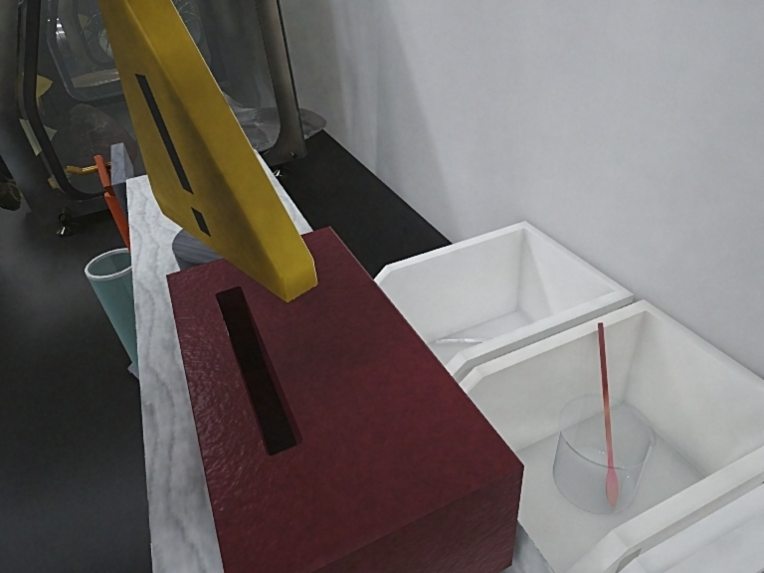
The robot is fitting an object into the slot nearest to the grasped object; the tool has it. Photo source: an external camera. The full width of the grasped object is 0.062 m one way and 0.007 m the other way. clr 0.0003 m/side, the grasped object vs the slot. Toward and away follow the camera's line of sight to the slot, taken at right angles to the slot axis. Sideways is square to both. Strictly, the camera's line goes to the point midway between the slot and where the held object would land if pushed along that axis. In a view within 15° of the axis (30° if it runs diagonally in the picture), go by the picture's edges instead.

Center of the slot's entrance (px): (251, 354)
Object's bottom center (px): (228, 244)
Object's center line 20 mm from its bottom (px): (193, 156)
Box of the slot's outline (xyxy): [214, 285, 304, 457]
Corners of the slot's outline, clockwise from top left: (214, 293), (240, 285), (304, 441), (267, 457)
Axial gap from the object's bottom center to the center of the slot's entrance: 3.04 cm

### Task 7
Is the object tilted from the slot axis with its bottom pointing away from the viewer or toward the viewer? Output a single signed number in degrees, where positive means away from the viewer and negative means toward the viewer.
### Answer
-3

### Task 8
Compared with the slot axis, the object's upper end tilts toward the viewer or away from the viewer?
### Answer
Away

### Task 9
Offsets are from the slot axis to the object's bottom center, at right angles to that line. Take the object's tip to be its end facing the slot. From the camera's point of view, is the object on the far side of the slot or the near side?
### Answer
The far side

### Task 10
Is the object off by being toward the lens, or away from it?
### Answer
Away from the lens, 1.1 mm.

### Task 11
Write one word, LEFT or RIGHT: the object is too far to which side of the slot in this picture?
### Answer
RIGHT

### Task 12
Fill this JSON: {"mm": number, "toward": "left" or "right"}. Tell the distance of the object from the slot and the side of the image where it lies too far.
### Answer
{"mm": 2.6, "toward": "right"}

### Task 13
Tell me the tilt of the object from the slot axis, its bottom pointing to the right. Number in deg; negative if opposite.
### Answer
+4

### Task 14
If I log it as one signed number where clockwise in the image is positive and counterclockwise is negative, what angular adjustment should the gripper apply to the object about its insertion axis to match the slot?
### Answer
16°

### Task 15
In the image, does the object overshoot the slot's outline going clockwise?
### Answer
No.
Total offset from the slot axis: 0.28 cm
